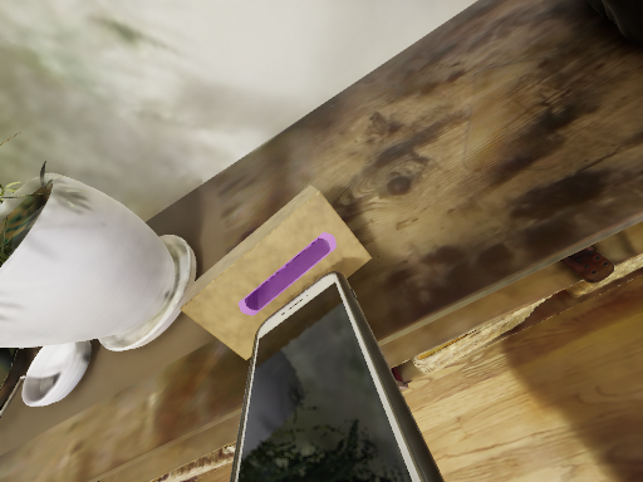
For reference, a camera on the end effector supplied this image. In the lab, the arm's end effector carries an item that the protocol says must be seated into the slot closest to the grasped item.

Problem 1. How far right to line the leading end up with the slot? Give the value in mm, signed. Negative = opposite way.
-4.1
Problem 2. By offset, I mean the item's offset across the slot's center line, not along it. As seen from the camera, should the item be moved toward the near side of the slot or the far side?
near
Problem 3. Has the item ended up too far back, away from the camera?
Yes
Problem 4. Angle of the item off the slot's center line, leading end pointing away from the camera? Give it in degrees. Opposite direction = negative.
1
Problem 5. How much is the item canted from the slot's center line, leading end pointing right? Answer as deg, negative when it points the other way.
4
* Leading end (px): (299, 299)
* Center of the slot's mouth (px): (287, 275)
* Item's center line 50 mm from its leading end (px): (303, 349)
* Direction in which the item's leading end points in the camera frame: [-0.12, -0.30, 0.94]
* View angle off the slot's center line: 26°
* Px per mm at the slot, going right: 1.3
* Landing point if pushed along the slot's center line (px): (295, 283)
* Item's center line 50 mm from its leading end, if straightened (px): (311, 349)
